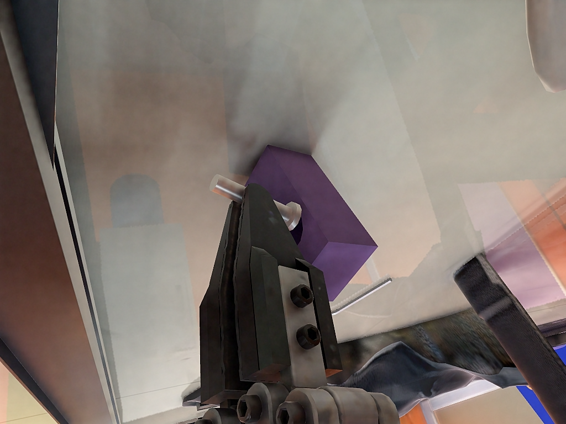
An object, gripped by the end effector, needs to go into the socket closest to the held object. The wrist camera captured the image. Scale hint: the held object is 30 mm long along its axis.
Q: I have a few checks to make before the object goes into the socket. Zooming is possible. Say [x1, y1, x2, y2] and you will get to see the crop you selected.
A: [180, 130, 400, 350]
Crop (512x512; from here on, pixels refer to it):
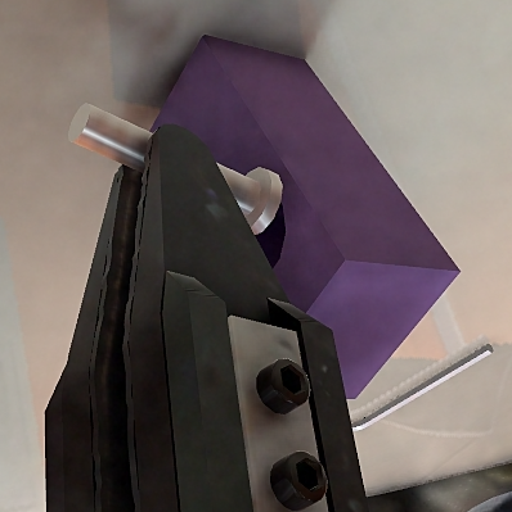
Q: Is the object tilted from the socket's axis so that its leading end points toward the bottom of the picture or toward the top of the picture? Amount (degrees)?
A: Down, 14 deg
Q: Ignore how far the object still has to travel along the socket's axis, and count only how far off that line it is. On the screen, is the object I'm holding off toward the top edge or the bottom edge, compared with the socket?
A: top
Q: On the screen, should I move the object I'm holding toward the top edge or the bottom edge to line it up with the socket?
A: bottom
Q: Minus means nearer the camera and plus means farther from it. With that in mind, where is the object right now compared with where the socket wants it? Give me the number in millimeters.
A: -9 mm
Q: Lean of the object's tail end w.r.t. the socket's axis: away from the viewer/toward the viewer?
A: Away
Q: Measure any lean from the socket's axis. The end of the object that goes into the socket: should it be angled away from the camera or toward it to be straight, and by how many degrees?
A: Away from the camera, 6°
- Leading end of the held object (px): [260, 204]
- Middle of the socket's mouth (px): [252, 232]
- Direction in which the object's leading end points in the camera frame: [0.79, 0.36, 0.49]
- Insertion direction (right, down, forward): [0.79, 0.11, 0.60]
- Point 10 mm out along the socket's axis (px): [199, 226]
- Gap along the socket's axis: 6 mm
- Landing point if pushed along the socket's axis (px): [292, 208]
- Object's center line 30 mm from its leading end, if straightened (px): [75, 179]
